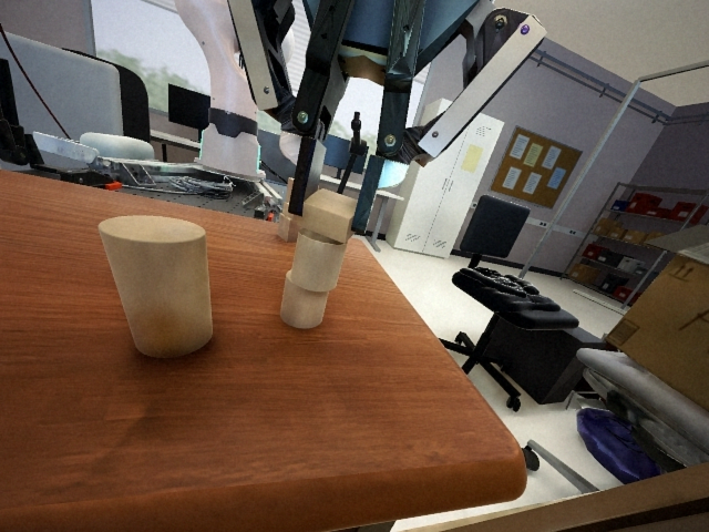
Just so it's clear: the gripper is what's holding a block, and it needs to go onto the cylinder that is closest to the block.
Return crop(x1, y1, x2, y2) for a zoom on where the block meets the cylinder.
crop(270, 140, 390, 260)
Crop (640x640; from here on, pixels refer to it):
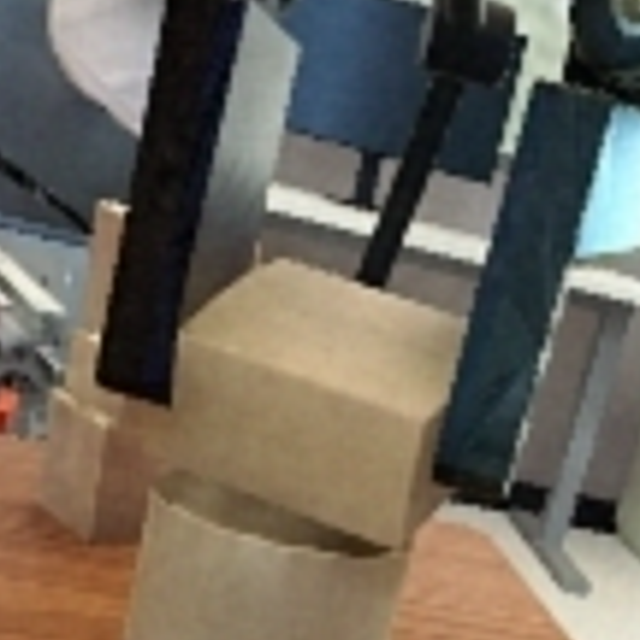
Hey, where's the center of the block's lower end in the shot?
[324, 454]
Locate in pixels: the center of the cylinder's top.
[287, 507]
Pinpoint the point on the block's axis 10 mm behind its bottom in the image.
[339, 369]
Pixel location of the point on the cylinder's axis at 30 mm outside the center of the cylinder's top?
[349, 226]
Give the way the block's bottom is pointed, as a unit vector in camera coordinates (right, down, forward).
[-0.21, 0.80, 0.56]
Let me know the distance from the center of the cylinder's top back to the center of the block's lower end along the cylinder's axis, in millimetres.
6
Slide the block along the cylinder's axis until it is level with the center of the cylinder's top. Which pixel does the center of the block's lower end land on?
[312, 508]
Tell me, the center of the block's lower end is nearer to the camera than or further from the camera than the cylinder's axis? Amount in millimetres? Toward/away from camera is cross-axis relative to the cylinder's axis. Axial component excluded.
Hard to tell from this view: somewhere between 4 mm nearer and 7 mm further. I'd look again from closer, or from another side.
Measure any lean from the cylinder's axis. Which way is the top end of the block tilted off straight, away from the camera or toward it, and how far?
Toward the camera, 14 degrees
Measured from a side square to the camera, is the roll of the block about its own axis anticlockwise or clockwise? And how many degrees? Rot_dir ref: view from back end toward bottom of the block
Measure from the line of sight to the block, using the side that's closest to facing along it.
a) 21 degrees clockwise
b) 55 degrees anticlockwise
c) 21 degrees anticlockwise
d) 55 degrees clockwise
a
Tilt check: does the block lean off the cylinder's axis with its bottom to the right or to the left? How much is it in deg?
3 degrees right
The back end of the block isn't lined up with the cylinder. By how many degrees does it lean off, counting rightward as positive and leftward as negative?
-3°
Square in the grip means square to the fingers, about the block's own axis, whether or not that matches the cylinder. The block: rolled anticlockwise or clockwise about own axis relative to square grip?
Clockwise
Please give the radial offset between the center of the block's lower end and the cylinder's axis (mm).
3
